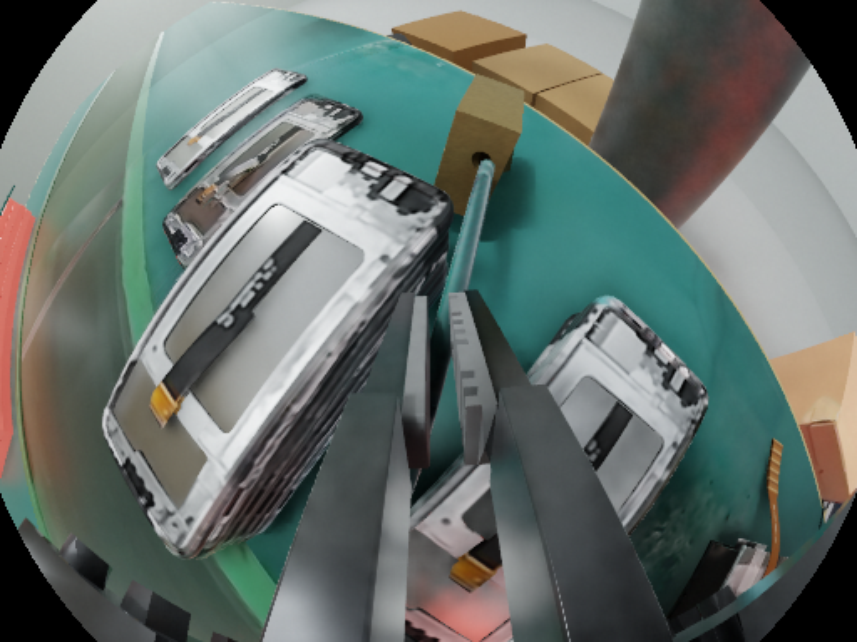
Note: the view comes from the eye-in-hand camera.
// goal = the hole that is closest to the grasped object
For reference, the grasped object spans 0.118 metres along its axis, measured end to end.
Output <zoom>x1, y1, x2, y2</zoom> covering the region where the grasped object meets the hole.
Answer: <zoom>400, 80, 570, 250</zoom>
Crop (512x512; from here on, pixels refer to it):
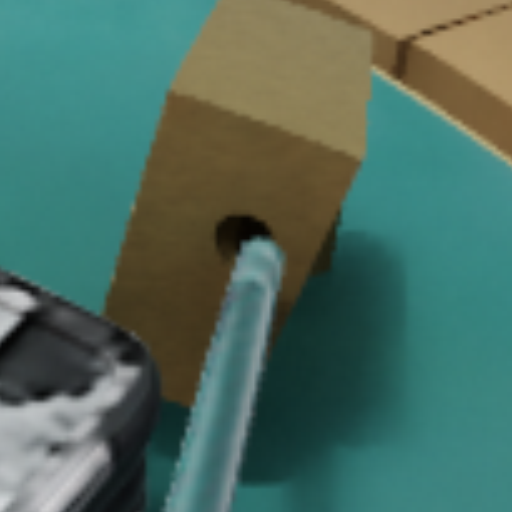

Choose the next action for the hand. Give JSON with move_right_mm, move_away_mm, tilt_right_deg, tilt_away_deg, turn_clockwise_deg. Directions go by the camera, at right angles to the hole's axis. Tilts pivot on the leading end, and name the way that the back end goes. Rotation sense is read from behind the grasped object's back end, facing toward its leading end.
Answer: {"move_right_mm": -2.6, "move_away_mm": 1.7, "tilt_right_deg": 0, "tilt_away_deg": -6, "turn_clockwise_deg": 0}

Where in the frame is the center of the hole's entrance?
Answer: [244, 243]

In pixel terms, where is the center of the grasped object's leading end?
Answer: [263, 255]

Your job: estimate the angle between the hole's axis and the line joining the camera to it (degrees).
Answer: 31

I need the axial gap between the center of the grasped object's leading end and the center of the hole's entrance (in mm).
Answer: 4.3

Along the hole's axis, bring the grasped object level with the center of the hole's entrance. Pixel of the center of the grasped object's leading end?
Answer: [267, 238]
